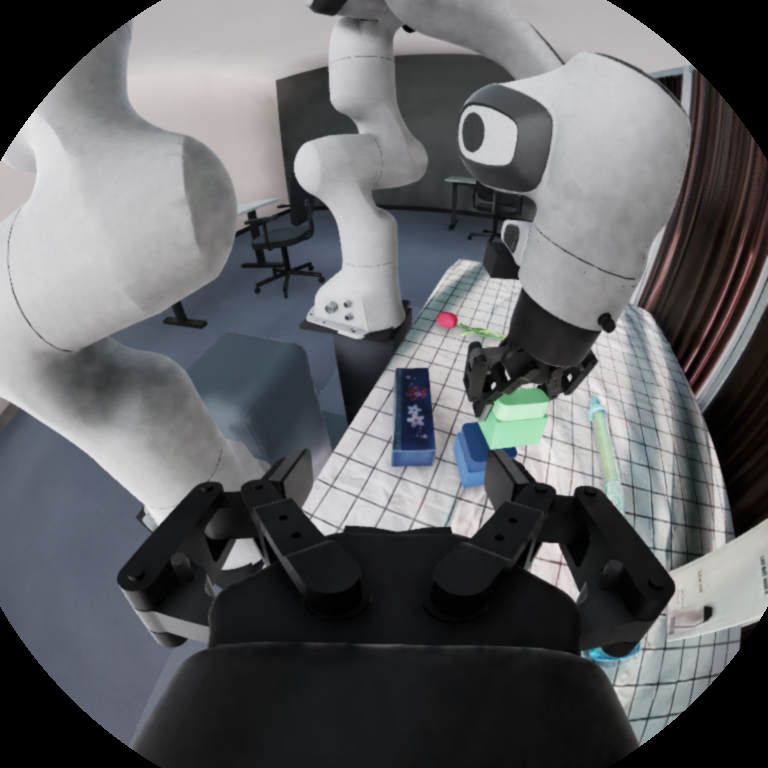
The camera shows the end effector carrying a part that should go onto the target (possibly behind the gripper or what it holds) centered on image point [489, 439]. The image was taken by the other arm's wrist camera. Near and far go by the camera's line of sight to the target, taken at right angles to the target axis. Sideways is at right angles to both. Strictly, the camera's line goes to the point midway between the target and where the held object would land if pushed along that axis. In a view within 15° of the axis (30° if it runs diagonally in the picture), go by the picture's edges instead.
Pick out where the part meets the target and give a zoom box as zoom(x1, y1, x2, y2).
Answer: zoom(410, 340, 570, 500)
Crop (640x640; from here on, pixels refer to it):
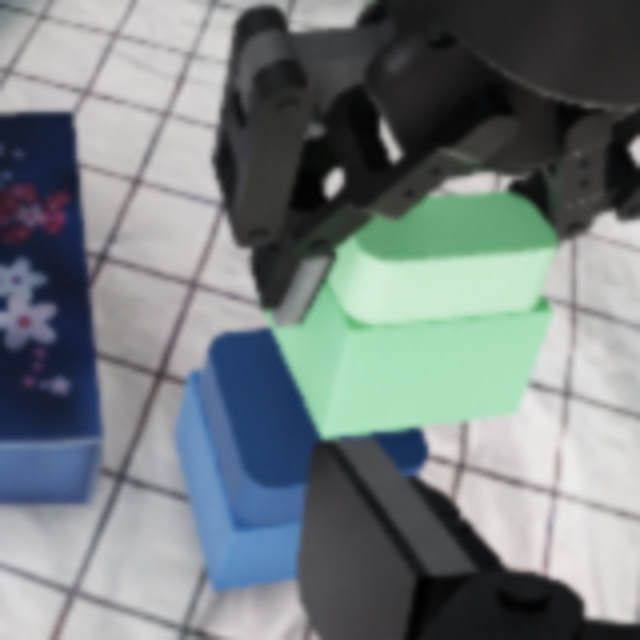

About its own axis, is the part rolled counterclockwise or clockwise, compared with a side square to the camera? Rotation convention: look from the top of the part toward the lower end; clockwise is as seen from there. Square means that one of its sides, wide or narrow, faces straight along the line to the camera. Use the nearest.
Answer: counterclockwise

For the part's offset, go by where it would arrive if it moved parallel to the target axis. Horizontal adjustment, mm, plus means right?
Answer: -14.1 mm

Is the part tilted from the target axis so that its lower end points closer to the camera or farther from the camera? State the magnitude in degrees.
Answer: closer, 10°

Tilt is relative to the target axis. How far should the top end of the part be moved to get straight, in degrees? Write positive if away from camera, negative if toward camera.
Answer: -10°

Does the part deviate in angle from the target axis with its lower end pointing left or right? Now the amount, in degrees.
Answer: right, 5°

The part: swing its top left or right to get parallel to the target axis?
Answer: right

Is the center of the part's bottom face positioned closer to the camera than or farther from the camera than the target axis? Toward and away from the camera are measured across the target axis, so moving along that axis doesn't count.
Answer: farther

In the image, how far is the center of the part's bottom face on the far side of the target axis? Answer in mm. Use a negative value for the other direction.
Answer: 8.7

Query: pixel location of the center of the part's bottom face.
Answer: [384, 355]

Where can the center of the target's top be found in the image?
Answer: [318, 398]

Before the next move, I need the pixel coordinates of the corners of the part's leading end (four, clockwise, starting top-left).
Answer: [256, 298], [435, 283], [518, 414], [321, 439]

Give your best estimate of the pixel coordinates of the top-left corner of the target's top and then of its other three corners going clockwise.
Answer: [201, 333], [376, 314], [438, 466], [248, 494]

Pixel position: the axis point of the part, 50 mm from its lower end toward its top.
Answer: [421, 213]

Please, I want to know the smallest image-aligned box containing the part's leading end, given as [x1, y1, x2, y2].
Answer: [256, 283, 518, 439]

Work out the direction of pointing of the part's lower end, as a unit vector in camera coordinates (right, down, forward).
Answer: [0.02, 0.85, 0.53]

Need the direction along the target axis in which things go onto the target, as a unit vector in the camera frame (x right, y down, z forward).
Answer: [0.03, 0.73, 0.68]

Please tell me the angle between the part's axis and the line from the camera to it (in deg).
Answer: 52°

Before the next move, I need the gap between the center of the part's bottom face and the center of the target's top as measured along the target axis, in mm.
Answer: 19.2 mm

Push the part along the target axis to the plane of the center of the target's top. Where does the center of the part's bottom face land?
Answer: [368, 394]
